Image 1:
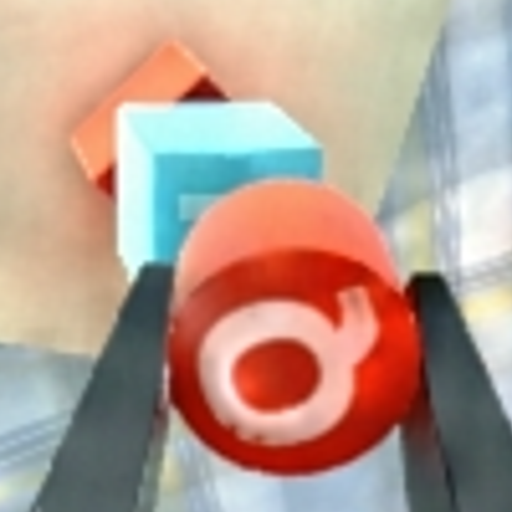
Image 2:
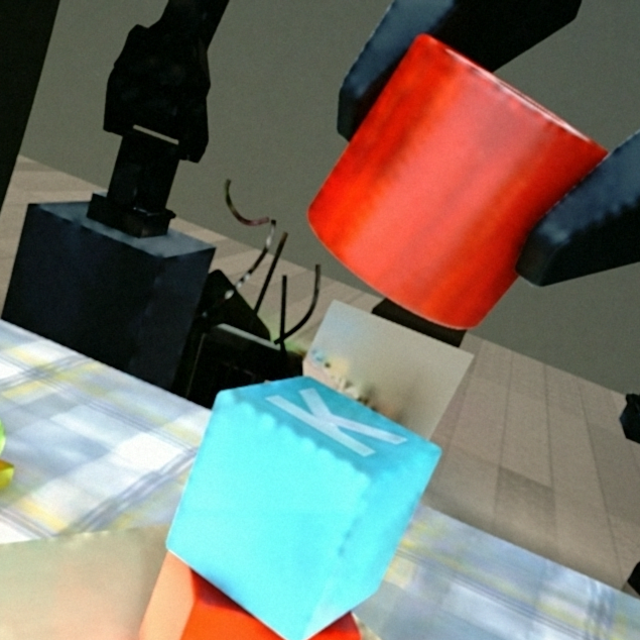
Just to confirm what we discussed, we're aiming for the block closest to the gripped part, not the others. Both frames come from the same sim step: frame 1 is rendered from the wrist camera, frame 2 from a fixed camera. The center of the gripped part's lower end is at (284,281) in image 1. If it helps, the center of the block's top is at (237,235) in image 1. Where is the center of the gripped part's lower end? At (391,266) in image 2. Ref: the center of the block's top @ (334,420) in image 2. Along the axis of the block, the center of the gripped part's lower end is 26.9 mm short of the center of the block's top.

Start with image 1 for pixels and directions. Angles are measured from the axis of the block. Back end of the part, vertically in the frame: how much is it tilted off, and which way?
2°, up
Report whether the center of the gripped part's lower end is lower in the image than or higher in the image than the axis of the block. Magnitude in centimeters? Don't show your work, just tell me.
0.31 cm higher
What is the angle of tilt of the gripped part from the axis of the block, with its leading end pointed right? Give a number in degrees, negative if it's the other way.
15
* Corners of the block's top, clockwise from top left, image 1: (150,151), (326,146), (314,310), (148,322)
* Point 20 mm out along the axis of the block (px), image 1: (272,282)
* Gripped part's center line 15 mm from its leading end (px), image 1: (289,323)
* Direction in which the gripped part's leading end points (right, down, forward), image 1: [-0.06, -0.39, 0.92]
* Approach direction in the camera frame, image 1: [-0.32, -0.41, 0.86]
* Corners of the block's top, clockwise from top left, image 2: (215,389), (307,373), (446,448), (370,482)
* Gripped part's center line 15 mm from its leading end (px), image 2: (454,180)
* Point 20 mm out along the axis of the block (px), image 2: (380,307)
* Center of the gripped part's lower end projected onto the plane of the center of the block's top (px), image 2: (327,423)
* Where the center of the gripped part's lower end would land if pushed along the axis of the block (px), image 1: (235,218)
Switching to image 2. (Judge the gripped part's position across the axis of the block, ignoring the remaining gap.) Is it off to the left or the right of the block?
left
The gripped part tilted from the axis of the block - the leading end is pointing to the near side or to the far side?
Far side
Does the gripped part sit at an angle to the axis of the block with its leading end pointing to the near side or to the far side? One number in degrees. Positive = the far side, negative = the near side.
7
